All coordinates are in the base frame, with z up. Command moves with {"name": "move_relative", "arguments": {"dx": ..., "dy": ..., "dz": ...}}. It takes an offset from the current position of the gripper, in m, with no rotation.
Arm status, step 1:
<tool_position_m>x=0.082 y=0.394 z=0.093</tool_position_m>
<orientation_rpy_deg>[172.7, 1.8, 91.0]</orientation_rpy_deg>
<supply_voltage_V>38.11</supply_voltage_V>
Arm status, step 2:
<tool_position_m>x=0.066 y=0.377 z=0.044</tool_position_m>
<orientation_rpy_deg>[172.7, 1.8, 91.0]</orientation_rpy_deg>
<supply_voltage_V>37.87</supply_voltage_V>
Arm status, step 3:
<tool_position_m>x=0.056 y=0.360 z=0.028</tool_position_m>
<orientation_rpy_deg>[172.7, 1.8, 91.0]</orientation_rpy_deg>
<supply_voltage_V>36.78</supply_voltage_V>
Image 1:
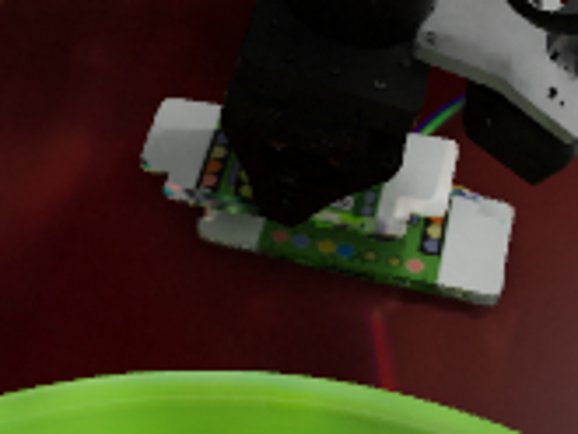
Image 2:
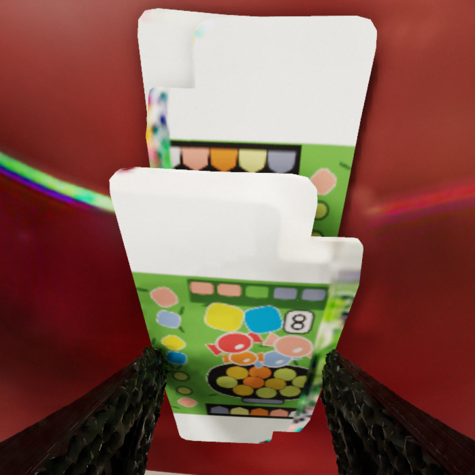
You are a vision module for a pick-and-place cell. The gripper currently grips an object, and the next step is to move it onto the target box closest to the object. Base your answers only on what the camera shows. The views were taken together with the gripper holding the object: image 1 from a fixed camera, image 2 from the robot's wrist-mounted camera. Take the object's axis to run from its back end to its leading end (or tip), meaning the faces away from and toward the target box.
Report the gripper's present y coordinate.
0.360
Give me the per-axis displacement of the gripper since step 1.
x=-0.026 y=-0.034 z=-0.065
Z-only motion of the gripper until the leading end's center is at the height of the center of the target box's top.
{"name": "move_relative", "arguments": {"dx": 0.000, "dy": 0.000, "dz": -0.019}}
